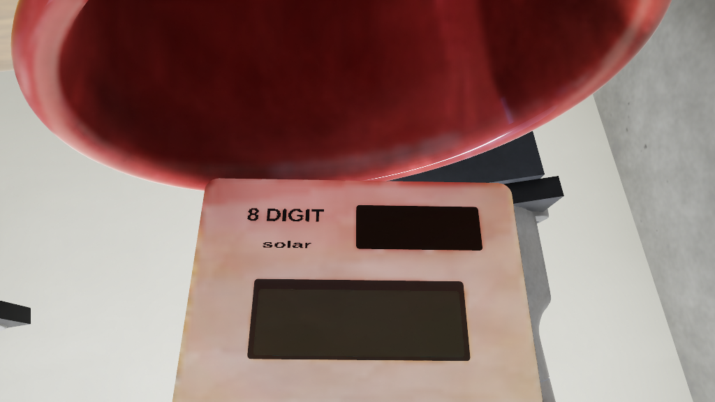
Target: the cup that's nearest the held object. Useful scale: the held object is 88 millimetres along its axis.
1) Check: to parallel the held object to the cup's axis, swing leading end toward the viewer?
yes
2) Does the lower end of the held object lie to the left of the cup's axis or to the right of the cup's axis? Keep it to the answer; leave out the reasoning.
left
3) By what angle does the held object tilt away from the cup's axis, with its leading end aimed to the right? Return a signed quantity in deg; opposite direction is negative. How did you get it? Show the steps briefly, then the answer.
Leading end at [361, 185]
30 mm back along its center line: [357, 344]
If it were straight, that would be at [391, 349]
The difference has a component of 30.9 px to the left
At about 6.02 px/mm, that's 30.9 / 6.02 = 5.1 mm
Its rear end leans asin(5.1 / 30) = 10° that way, so its leading end points to the right
Answer: +10
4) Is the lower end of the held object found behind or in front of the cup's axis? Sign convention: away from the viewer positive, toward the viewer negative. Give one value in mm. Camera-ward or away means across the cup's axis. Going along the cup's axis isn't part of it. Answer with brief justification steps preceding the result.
Leading end at [361, 185], cup at [358, 98]
Gap along the axis ≈ 6.7 mm
Pushed straight in, it lands at [355, 152]
Its miss has a component of 51.4 px away from the viewer
Scale that way ≈ 2.31 px/mm
Offset = 51.4 / 2.31 = 22.3 mm
Answer: +22.3
